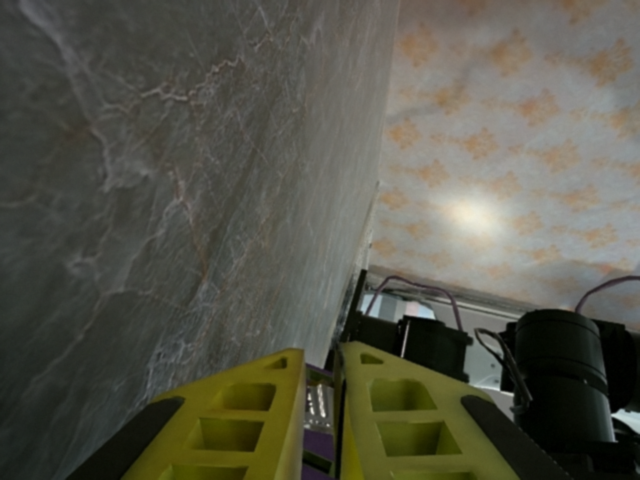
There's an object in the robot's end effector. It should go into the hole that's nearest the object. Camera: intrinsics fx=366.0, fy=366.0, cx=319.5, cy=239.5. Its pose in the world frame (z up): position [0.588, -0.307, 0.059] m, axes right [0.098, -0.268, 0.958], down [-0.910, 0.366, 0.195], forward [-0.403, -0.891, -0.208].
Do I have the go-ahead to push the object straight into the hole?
No. Swing the object's tail end 3.6° toward the top of the picture, pivoting on its leading end. Twist it 11.5° clockwise, as seen from its tail end. Move the object 12 mm left and 6 mm toward the top of the picture. Then slide it straight in.

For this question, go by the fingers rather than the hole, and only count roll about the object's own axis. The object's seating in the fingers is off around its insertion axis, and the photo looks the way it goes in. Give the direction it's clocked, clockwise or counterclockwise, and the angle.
clockwise, 10.0°

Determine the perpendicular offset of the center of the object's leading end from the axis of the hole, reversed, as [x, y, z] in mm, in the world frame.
[1.2, -2.6, -13.0]

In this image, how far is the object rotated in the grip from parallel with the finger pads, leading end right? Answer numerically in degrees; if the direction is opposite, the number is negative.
1.8

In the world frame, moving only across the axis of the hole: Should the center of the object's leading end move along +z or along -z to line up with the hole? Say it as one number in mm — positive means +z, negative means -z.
-13
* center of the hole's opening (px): [303, 456]
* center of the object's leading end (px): [325, 430]
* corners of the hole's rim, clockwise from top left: [279, 438], [332, 462], [328, 474], [274, 449]
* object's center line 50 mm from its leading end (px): [322, 383]
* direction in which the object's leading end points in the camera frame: [0.03, 0.64, 0.77]

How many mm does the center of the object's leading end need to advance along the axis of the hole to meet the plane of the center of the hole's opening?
Can't tell exactly when looking along the axis: about 52 to 74 mm. A side view would help.
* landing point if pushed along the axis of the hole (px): [326, 471]
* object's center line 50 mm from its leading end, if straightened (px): [324, 371]
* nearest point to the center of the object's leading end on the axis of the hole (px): [294, 411]
